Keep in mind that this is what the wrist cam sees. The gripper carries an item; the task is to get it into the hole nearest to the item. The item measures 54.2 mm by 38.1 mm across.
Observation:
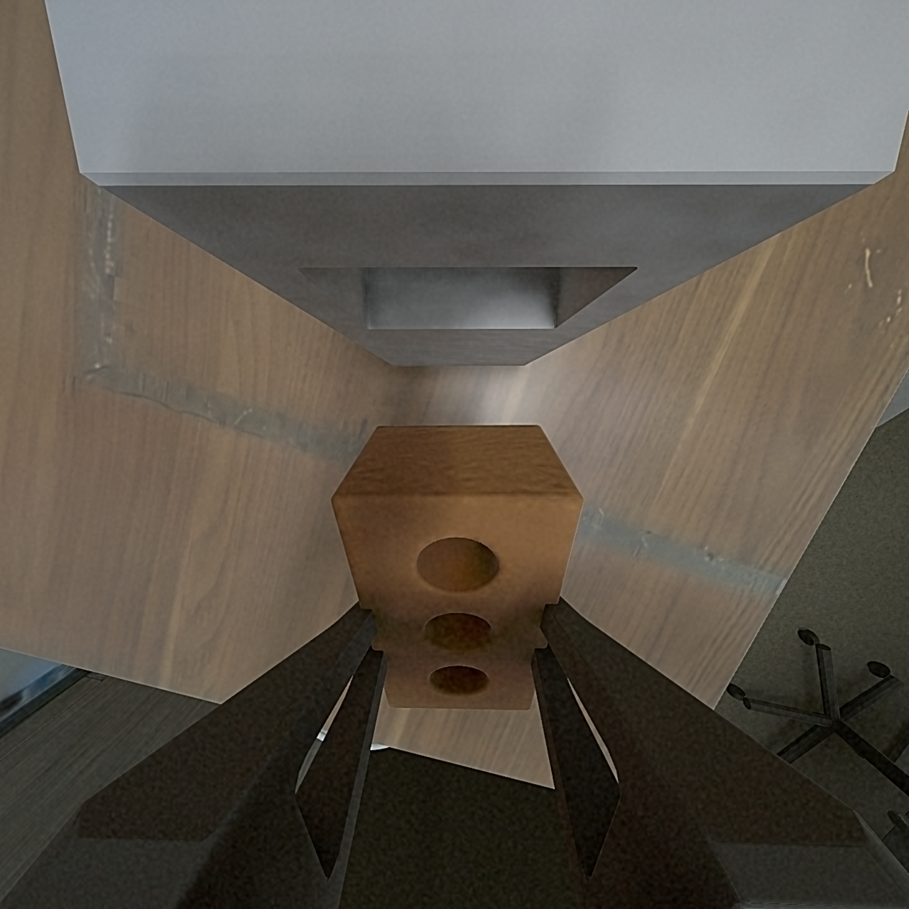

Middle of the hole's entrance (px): (463, 307)
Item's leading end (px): (457, 452)
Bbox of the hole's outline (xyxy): [294, 266, 640, 329]
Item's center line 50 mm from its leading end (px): (458, 577)
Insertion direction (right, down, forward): [0.00, -0.98, -0.18]
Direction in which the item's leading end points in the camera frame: [-0.02, -0.87, -0.49]
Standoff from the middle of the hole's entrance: 34.3 mm
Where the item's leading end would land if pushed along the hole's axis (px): (456, 314)

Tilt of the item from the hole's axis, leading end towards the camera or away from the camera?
Towards

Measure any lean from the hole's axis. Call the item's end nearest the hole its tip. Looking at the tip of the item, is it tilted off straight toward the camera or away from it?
Toward

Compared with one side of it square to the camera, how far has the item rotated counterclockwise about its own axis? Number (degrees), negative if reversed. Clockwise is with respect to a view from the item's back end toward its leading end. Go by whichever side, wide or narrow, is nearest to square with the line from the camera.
1

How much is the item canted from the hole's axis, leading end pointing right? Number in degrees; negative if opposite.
0

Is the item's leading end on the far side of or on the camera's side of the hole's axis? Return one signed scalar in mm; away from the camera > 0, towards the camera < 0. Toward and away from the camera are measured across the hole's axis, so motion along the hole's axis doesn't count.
5.6
